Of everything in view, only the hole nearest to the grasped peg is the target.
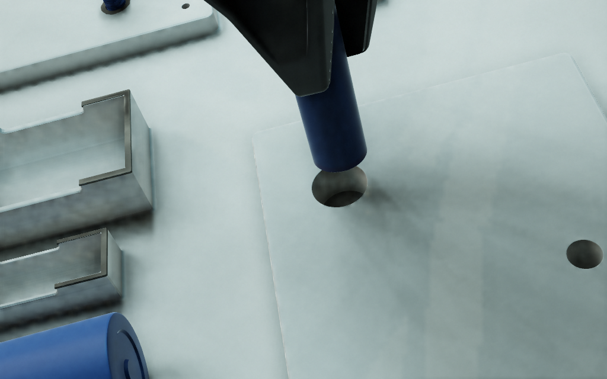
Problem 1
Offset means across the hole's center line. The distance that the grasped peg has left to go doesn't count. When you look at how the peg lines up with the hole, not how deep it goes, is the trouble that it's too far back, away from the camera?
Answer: Yes

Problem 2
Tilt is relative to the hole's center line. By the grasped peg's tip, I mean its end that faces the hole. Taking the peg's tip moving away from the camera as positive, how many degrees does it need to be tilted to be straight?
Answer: 9°

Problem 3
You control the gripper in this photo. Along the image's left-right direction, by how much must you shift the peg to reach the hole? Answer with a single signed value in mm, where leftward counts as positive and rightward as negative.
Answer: +2.5 mm
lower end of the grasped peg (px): (340, 155)
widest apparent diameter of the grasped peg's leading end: 55 px
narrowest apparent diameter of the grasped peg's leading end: 35 px
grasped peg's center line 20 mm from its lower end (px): (326, 100)
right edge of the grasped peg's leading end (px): (367, 147)
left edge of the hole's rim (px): (312, 191)
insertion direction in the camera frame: [0.20, 0.62, 0.76]
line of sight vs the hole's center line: 40 degrees
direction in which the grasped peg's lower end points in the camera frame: [0.22, 0.72, 0.65]
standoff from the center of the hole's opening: 11.1 mm
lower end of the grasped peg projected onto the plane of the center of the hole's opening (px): (346, 178)
